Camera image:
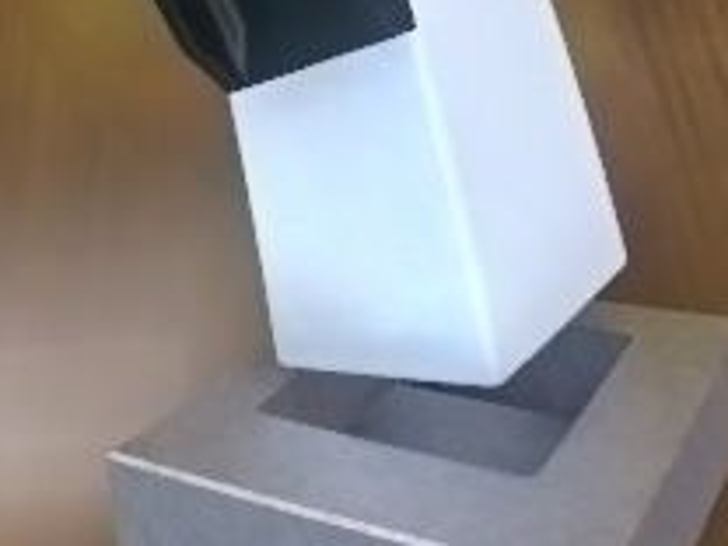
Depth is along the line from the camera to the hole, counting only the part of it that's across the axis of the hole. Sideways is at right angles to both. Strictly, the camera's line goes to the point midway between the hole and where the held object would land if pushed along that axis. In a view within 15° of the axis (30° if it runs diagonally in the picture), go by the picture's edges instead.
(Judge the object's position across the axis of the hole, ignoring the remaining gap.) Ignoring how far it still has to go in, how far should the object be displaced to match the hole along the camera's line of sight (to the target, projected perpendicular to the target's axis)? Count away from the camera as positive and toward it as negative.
-6.5 mm
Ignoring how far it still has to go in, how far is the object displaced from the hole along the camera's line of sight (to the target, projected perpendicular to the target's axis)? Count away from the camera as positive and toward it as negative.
+6.5 mm
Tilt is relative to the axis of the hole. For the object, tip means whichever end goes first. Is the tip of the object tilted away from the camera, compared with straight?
No
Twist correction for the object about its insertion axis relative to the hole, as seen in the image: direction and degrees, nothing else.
counterclockwise 8°
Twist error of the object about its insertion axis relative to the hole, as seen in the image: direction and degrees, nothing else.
clockwise 8°
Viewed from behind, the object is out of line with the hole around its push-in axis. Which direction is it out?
Clockwise
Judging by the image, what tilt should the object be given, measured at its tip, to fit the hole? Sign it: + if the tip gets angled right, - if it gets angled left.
-10°
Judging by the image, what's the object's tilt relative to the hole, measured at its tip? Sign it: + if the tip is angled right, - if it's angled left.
10°
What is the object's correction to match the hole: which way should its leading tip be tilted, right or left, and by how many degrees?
Left, 10 degrees
